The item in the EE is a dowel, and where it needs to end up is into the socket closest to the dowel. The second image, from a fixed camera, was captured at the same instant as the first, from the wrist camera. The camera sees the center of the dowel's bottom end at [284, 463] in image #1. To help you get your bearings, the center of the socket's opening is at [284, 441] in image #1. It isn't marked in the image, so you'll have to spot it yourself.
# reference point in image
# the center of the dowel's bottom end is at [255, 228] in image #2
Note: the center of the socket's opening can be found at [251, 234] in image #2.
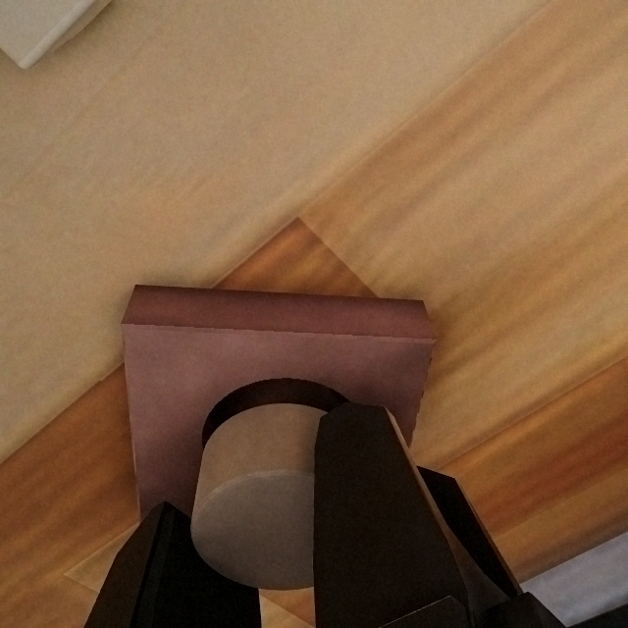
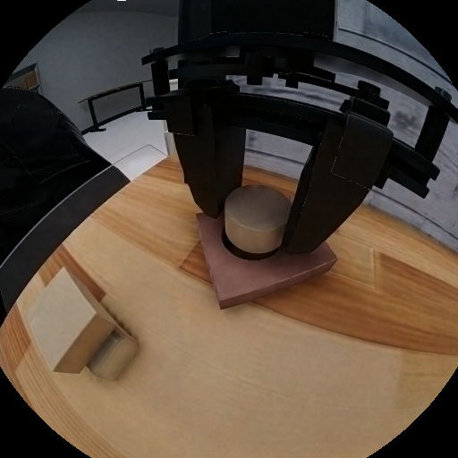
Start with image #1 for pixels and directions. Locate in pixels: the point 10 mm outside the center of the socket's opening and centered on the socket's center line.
[284, 487]

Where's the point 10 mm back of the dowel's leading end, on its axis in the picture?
[283, 512]

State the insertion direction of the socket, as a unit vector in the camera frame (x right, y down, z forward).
[-0.04, -0.55, 0.83]

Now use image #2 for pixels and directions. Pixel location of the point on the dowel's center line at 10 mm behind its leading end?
[258, 212]

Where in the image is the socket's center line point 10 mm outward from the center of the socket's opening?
[254, 218]

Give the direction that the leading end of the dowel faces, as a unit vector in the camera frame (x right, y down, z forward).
[0.00, 0.66, 0.75]

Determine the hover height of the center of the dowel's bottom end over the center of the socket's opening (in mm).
3

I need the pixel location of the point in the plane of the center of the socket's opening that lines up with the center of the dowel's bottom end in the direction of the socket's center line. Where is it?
[255, 233]

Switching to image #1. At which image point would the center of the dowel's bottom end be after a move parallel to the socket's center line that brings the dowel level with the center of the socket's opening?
[284, 448]

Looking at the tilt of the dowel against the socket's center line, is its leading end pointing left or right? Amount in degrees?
1° right

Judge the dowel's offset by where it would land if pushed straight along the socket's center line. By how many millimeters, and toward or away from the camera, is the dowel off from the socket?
2 mm away from the camera.

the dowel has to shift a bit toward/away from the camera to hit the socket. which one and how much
toward, 2 mm

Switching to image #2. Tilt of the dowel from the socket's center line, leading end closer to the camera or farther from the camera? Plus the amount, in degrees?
1° farther
